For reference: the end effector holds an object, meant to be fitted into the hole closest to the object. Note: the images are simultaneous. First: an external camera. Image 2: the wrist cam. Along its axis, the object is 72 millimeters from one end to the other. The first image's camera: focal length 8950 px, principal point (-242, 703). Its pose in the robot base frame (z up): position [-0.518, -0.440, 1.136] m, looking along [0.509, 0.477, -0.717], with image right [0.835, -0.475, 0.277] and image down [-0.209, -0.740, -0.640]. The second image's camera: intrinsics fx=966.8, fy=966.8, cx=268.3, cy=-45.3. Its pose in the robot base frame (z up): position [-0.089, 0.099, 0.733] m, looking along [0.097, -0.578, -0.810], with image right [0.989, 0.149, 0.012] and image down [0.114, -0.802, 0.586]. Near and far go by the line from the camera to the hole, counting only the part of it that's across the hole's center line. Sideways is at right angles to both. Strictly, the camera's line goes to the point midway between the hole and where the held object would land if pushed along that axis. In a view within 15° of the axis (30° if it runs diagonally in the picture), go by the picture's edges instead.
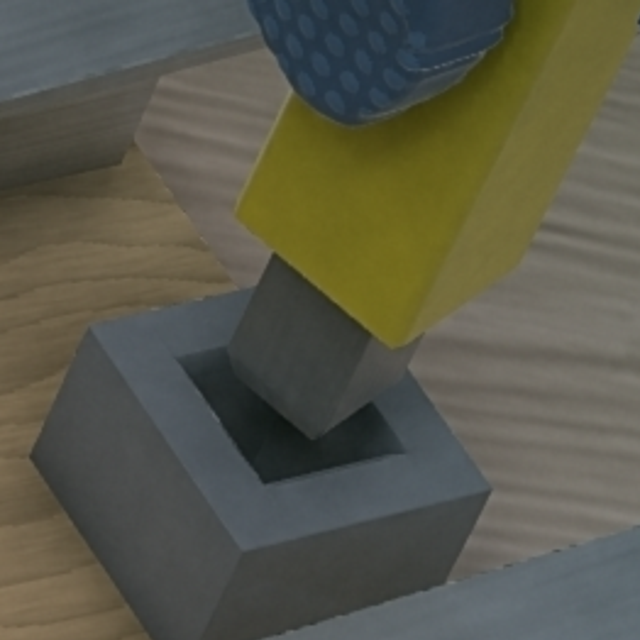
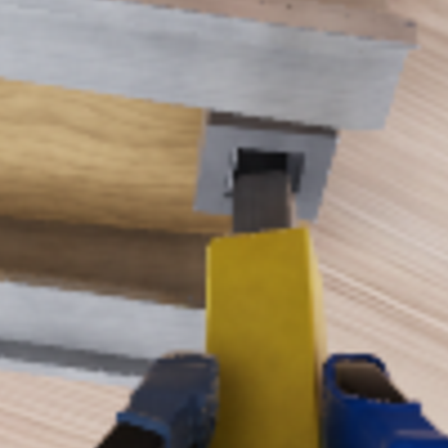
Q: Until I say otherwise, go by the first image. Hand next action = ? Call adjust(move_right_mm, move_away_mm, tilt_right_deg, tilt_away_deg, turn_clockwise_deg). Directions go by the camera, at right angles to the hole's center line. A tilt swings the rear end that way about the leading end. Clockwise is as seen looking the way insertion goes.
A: adjust(-0.2, 0.0, 0, 0, 19)

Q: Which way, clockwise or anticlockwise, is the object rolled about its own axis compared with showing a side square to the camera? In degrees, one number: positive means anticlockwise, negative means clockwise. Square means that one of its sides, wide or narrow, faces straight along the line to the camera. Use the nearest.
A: -20

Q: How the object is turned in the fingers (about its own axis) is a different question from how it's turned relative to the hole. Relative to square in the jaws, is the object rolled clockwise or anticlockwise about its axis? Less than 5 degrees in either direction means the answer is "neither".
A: Anticlockwise
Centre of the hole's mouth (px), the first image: (291, 405)
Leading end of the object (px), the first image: (303, 385)
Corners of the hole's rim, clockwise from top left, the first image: (181, 361), (316, 329), (401, 450), (265, 483)
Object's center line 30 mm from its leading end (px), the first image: (416, 155)
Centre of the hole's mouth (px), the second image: (264, 176)
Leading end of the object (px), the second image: (264, 187)
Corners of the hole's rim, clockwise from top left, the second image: (234, 149), (304, 155), (292, 202), (225, 196)
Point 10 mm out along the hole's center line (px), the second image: (264, 213)
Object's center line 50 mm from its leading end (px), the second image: (269, 412)
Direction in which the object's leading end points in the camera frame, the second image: [-0.02, -0.59, 0.81]
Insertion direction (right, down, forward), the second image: [-0.01, -0.59, 0.81]
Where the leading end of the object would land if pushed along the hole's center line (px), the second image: (264, 176)
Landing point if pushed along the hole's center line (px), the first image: (293, 406)
